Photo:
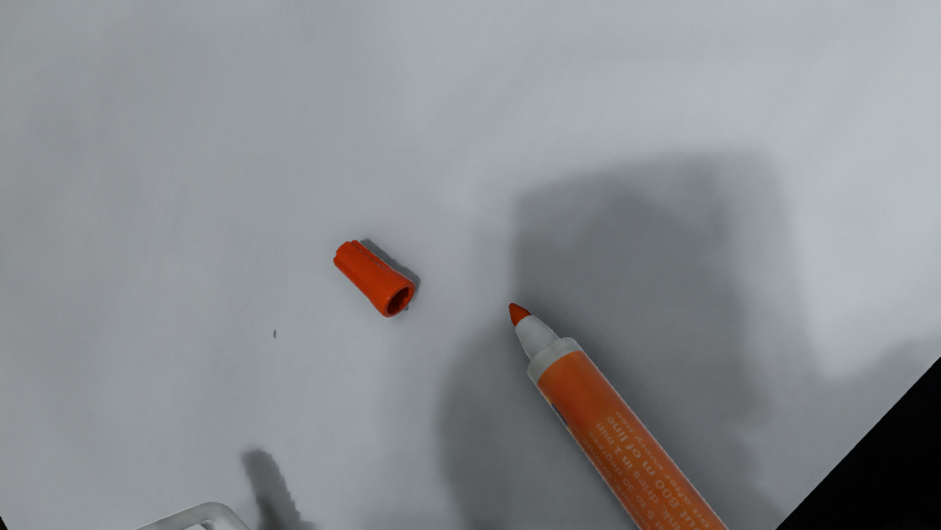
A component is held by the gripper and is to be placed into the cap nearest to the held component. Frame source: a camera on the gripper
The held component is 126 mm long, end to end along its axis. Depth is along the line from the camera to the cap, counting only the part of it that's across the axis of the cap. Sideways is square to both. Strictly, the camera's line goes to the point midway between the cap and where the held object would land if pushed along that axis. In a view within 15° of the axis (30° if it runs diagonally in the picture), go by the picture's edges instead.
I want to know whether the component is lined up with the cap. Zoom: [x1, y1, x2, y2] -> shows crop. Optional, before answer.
[340, 110, 610, 380]
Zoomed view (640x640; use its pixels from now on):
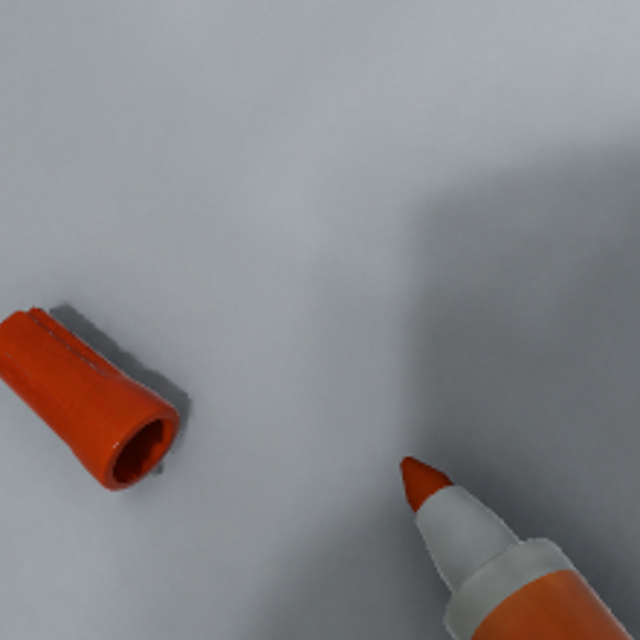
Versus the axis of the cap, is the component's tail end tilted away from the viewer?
no
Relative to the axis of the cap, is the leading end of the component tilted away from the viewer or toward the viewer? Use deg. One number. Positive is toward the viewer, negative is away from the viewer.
-13
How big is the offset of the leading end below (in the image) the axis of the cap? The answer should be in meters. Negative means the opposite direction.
-0.0216
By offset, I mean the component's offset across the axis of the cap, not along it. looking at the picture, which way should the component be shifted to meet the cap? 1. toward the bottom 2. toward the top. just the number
1
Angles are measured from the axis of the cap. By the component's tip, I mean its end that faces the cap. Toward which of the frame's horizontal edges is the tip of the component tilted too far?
Toward the top edge
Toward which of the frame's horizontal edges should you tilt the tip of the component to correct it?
Toward the bottom edge
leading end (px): (403, 458)
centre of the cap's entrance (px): (143, 450)
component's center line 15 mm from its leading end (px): (468, 543)
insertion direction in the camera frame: [-0.73, -0.58, 0.37]
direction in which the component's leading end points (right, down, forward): [-0.49, -0.65, 0.58]
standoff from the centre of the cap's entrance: 0.0311 m
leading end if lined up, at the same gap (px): (304, 594)
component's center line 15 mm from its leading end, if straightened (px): (493, 531)
